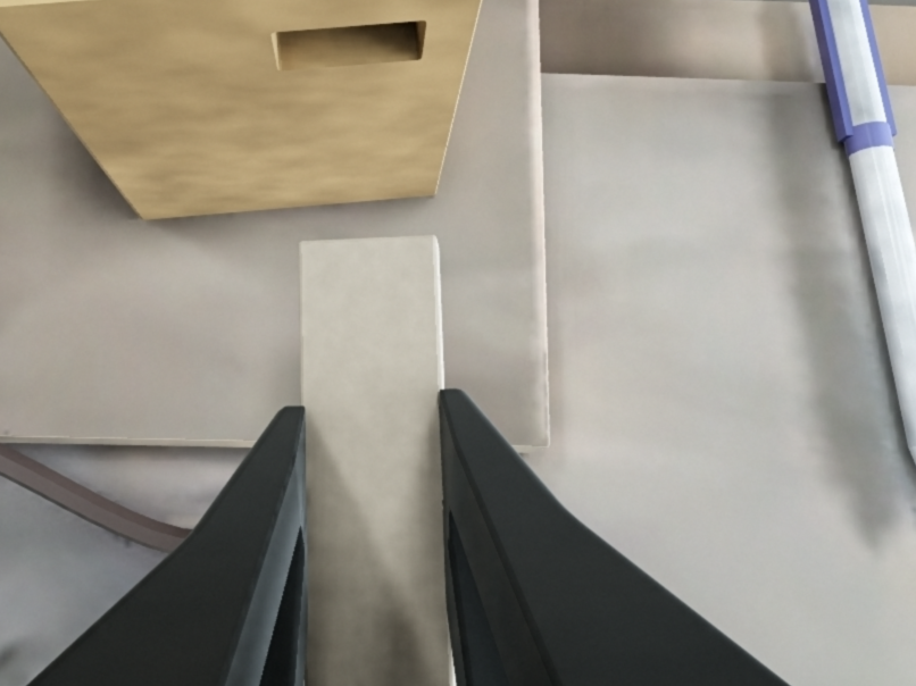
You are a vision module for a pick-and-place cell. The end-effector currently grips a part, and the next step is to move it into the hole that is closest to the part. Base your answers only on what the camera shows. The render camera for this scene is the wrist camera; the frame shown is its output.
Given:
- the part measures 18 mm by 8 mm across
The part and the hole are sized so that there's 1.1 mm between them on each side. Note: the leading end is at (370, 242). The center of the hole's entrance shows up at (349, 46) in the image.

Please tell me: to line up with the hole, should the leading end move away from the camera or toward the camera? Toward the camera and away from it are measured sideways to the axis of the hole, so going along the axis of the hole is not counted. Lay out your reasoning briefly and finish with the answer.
Leading end at (370, 242), hole at (349, 46)
Gap along the axis ≈ 25.5 mm
Pushed straight in, it lands at (353, 71)
Its miss has a component of 24.9 px away from the camera
Scale that way ≈ 3.65 px/mm
Offset = 24.9 / 3.65 = 6.8 mm
Final answer: Toward
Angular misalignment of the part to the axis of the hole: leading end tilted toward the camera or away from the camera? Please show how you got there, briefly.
If it were straight, the part would be seen about 73° from end-on
It's seen about 80° from end-on
Its rear end leans 80 - 73 = 7° away from the camera, so its leading end points toward the camera
Final answer: Toward
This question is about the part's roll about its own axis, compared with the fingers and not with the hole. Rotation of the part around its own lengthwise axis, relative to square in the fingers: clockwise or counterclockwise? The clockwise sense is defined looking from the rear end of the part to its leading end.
Counterclockwise
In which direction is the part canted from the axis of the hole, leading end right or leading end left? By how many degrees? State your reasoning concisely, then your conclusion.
Leading end at (370, 242)
50 mm back along its center line: (380, 637)
If it were straight, that would be at (409, 646)
The difference has a component of 29.1 px left
At about 8.26 px/mm, that's 29.1 / 8.26 = 3.5 mm
Its rear end leans asin(3.5 / 50) = 4° that way, so its leading end points right
Final answer: 4° right
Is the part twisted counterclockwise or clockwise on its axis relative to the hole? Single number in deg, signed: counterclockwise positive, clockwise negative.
+8
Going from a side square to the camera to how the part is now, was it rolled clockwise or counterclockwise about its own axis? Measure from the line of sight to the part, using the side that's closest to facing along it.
Counterclockwise
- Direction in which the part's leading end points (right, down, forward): [-0.03, -0.99, 0.16]
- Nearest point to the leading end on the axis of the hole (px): (367, 226)
